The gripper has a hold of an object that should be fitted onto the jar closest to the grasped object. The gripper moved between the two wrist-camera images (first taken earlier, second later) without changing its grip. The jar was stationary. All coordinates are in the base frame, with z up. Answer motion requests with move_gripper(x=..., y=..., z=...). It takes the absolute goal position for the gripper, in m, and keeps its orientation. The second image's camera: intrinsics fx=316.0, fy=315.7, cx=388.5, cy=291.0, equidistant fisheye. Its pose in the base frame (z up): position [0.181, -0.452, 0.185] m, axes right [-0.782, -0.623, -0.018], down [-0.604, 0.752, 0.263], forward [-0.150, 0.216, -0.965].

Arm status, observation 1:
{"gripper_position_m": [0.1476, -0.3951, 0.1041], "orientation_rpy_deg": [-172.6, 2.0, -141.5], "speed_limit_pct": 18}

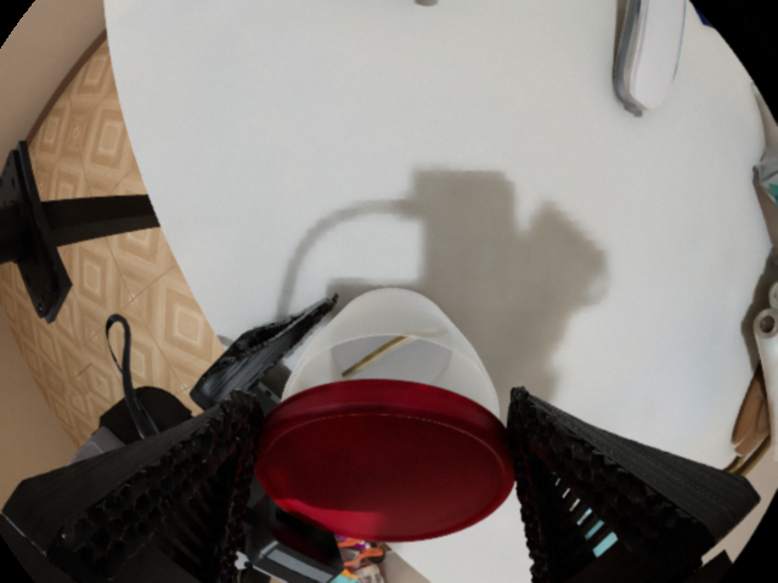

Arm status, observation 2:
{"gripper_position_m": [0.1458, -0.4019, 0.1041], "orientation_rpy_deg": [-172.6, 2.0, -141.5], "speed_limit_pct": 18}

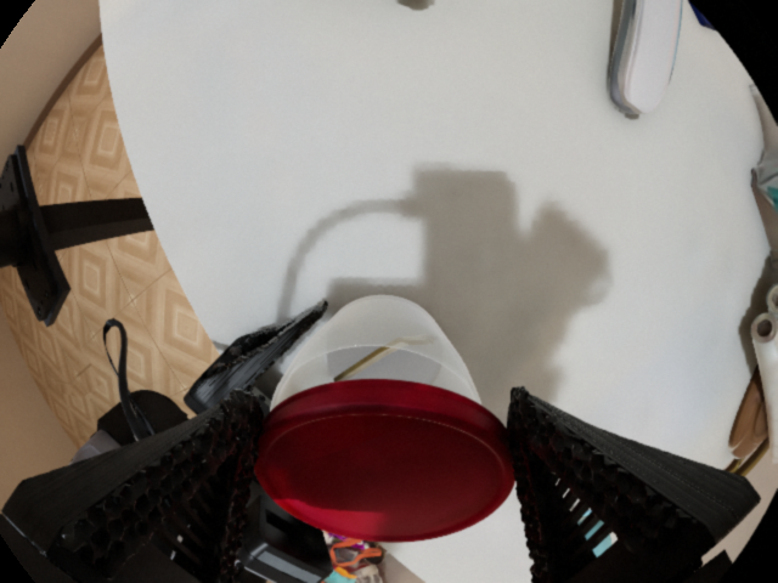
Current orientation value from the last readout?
[-172.6, 2.0, -141.5]
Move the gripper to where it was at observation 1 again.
move_gripper(x=0.1476, y=-0.3951, z=0.1041)
